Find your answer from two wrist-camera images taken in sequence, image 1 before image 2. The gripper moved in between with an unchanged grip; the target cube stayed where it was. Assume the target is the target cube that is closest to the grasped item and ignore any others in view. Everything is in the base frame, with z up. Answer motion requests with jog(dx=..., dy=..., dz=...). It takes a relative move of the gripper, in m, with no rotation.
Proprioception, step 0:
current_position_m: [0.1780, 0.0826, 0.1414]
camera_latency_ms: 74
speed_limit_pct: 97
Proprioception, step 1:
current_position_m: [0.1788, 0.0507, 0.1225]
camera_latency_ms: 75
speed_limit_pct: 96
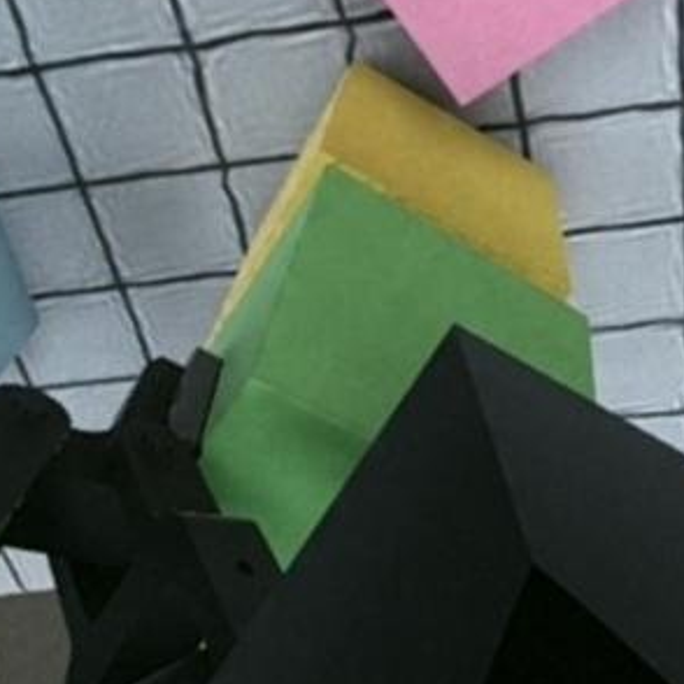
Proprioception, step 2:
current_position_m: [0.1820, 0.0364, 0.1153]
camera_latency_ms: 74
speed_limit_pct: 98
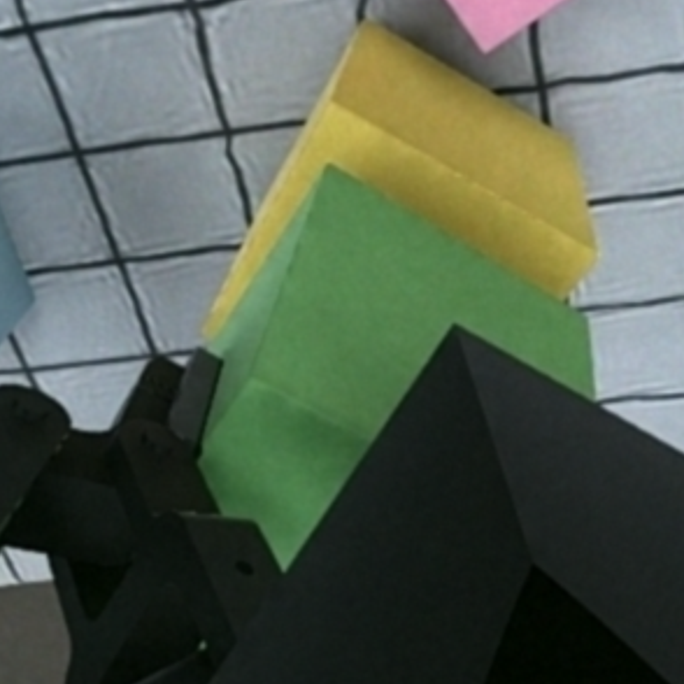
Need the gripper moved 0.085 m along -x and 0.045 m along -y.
jog(dx=-0.0850, dy=-0.0450, dz=0.0000)
